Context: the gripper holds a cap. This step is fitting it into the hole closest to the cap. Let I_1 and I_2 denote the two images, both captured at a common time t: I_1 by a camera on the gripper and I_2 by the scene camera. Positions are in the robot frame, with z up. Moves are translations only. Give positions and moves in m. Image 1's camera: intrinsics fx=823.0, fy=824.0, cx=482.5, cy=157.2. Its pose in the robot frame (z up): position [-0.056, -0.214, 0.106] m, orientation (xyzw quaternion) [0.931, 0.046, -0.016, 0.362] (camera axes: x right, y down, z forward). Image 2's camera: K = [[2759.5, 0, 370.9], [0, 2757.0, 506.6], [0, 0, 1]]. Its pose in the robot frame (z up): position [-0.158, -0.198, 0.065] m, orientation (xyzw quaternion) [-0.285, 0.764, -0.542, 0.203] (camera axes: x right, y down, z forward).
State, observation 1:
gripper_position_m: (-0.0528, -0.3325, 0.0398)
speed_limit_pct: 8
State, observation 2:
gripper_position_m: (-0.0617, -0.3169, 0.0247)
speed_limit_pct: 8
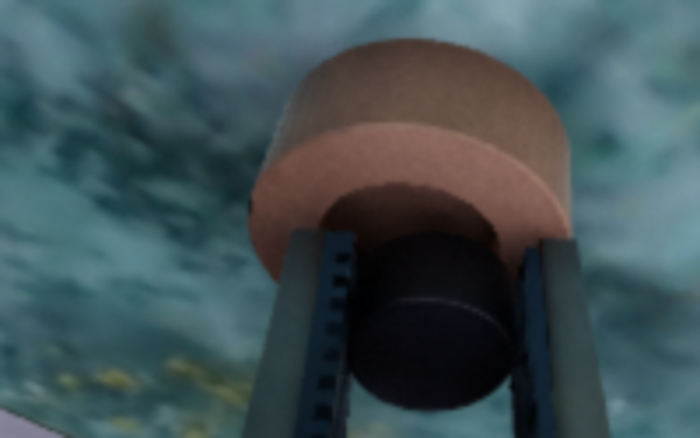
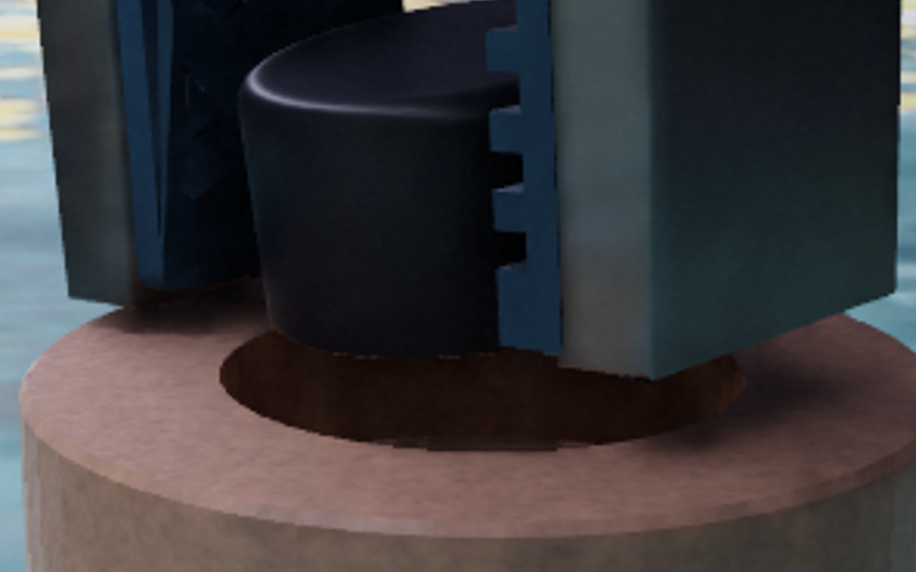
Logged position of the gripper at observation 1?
(-0.0528, -0.3325, 0.0398)
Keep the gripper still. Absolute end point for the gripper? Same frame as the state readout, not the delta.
(-0.0617, -0.3169, 0.0247)
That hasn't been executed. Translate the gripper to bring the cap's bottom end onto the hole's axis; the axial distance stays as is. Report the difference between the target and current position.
(-0.0043, 0.0061, 0.0000)
